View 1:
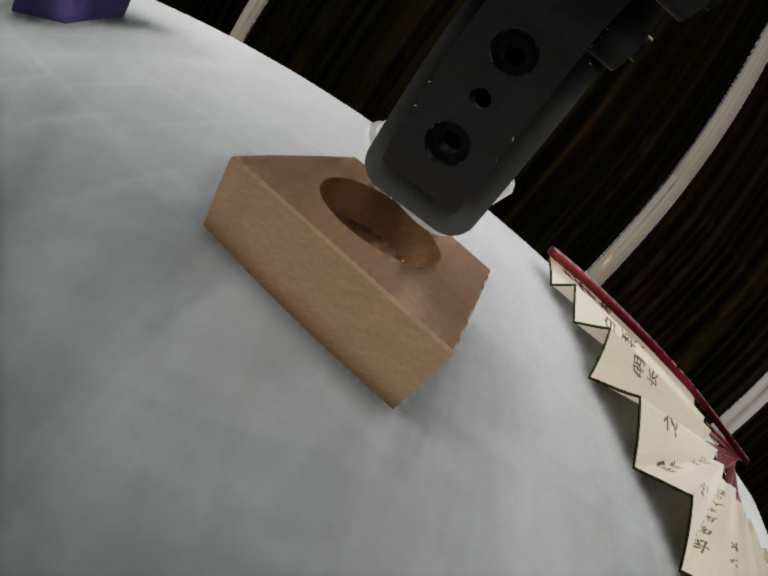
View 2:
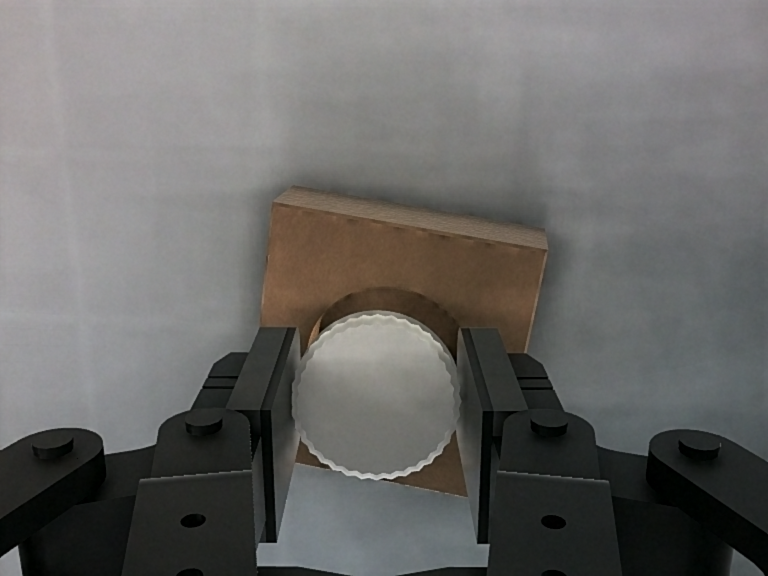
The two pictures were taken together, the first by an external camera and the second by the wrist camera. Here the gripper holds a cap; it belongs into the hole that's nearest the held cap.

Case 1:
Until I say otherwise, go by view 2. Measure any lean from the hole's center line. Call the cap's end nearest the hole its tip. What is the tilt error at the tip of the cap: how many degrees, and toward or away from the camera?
20° away from the camera

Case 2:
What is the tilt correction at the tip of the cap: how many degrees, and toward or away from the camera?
20° toward the camera
